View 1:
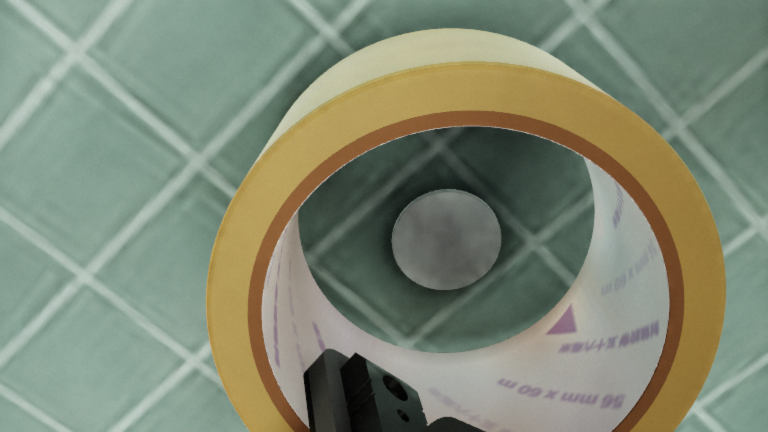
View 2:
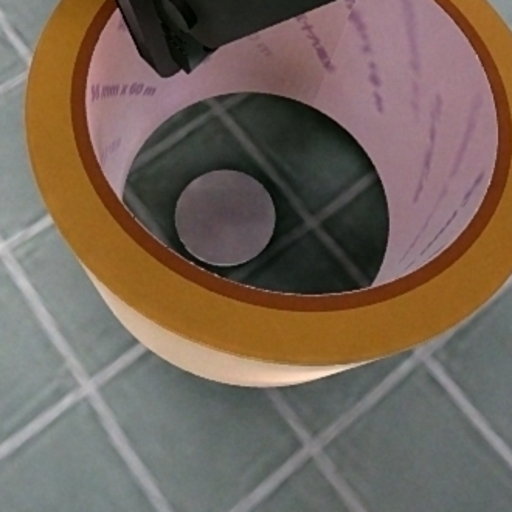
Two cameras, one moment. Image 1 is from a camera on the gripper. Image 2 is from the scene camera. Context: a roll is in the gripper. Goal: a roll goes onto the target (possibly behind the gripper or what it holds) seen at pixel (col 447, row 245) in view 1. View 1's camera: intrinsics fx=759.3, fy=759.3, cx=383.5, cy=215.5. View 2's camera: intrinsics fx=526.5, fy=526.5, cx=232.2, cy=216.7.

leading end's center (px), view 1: (445, 222)
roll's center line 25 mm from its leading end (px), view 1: (452, 261)
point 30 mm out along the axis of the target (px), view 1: (461, 304)
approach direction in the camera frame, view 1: [-0.03, -0.40, 0.91]
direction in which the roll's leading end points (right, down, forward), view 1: [0.01, -0.34, 0.94]
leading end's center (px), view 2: (257, 206)
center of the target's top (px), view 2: (225, 212)
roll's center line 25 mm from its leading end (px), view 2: (271, 165)
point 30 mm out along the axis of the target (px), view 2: (224, 168)
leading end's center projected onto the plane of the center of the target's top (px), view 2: (256, 212)
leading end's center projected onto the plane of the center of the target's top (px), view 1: (443, 214)

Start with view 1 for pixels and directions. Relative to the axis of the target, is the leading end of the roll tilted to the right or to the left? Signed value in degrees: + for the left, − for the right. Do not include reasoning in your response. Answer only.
-1.2

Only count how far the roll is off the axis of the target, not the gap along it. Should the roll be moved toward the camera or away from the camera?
away from the camera

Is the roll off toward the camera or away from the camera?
toward the camera

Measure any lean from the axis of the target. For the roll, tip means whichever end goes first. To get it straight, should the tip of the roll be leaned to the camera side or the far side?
Lean it 4.6° to the camera side.

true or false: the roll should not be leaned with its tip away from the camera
true

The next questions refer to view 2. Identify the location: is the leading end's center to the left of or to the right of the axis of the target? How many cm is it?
0.89 cm right

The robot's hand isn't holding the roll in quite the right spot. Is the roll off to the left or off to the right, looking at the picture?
It's off to the right.
